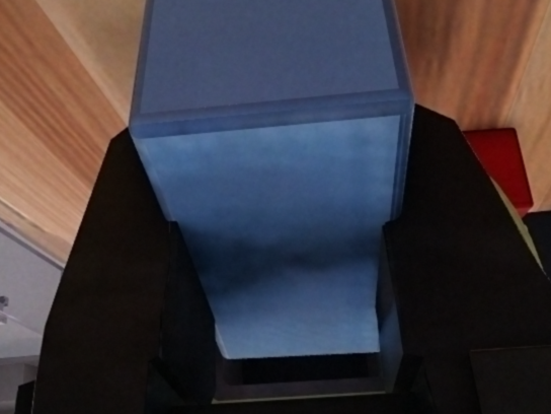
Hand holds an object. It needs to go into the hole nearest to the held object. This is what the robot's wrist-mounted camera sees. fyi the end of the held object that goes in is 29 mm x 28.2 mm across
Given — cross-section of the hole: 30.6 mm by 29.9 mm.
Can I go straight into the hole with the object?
Not yet. Swing the object's rear end 12.8° toward the bottom of the picture, pivoting on its leading end. Shift the object 1.3 mm toward the bottom of the picture. Then push it straight in.

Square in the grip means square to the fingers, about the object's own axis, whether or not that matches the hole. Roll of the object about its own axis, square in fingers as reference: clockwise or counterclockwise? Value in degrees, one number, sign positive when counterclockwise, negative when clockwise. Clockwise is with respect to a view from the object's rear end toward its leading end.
-1.2

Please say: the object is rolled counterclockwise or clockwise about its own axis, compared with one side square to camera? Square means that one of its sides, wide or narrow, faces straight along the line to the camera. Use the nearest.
Clockwise
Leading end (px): [298, 285]
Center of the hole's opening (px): [297, 299]
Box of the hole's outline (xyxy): [218, 219, 386, 386]
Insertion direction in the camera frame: [0.12, 0.37, 0.92]
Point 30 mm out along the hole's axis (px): [291, 249]
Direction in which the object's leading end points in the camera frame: [0.14, 0.57, 0.81]
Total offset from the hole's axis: 1.4 mm
